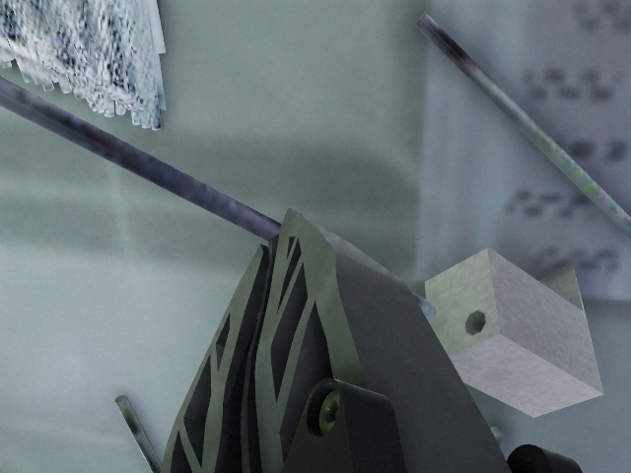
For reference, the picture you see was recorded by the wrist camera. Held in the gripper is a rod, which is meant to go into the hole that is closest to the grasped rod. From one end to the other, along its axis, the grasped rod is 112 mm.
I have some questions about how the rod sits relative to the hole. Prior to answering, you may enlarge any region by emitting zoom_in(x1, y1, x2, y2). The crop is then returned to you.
zoom_in(410, 260, 520, 370)
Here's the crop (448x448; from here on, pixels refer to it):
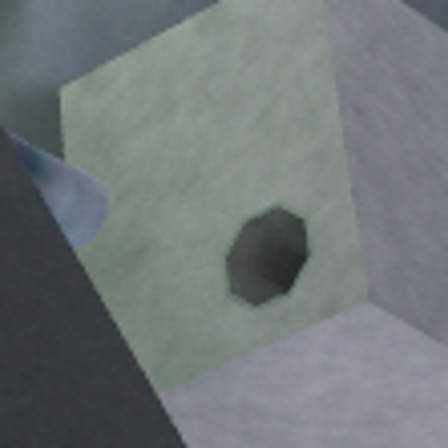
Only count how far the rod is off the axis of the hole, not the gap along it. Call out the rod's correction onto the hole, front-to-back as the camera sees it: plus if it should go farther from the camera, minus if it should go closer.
-1.9 mm
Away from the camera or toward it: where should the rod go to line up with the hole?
Toward it
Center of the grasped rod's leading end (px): (79, 213)
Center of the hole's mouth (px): (266, 256)
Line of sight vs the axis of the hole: 46°
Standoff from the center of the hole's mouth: 12.5 mm
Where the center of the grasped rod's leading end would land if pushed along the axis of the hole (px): (220, 292)
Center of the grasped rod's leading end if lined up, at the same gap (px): (126, 175)
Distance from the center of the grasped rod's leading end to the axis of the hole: 3.8 mm
